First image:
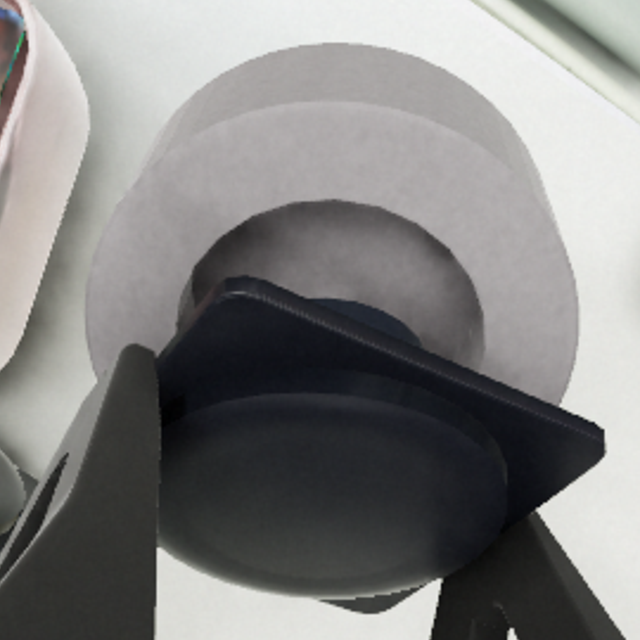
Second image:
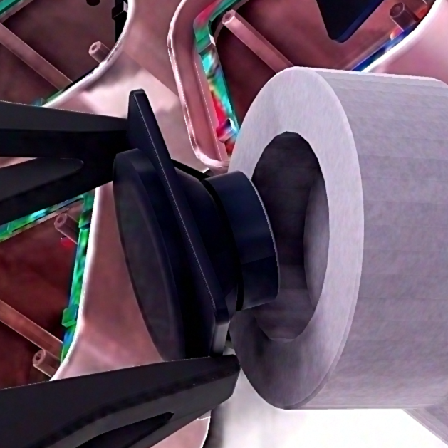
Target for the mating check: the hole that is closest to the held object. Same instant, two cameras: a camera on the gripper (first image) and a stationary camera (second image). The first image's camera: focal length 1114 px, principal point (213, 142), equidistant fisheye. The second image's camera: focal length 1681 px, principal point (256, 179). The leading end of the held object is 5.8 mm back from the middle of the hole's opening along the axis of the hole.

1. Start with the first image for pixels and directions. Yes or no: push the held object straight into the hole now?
No. Tilt the held object's tail end 19° towards the camera, pivoting on its leading end. Then guide it straight in.
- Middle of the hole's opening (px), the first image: (329, 343)
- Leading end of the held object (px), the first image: (325, 364)
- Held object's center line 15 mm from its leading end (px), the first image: (319, 454)
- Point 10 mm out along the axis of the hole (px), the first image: (325, 380)
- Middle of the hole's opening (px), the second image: (283, 237)
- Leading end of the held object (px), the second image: (257, 235)
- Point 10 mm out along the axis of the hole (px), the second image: (238, 235)
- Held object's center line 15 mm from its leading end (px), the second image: (188, 254)
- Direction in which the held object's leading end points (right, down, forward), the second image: [0.94, -0.25, 0.25]
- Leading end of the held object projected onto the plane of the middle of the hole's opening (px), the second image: (282, 236)
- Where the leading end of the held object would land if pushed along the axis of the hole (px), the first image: (327, 343)
